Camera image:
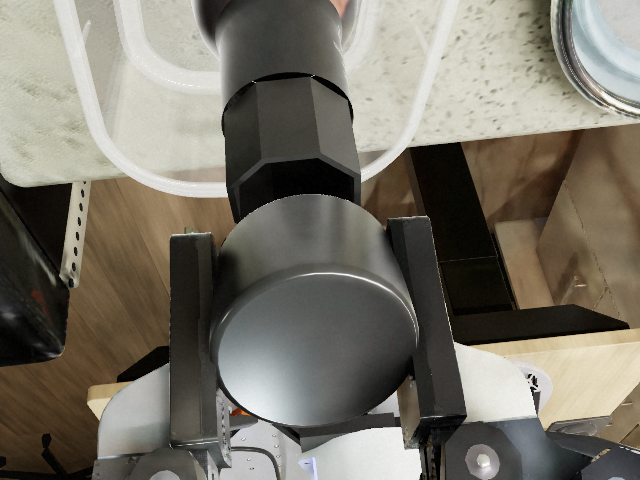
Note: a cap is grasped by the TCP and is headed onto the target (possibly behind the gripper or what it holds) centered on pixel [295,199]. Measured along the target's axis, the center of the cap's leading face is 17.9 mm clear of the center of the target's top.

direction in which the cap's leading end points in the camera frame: [-0.09, -0.51, 0.86]
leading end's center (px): (305, 272)
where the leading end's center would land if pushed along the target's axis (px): (297, 199)
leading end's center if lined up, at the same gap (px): (303, 272)
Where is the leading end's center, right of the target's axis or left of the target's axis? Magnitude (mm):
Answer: right, 0.4 mm
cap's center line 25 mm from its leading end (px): (316, 358)
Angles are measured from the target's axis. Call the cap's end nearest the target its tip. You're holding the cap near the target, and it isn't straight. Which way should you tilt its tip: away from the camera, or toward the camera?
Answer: toward
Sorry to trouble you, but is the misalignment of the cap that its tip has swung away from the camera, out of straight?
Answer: Yes
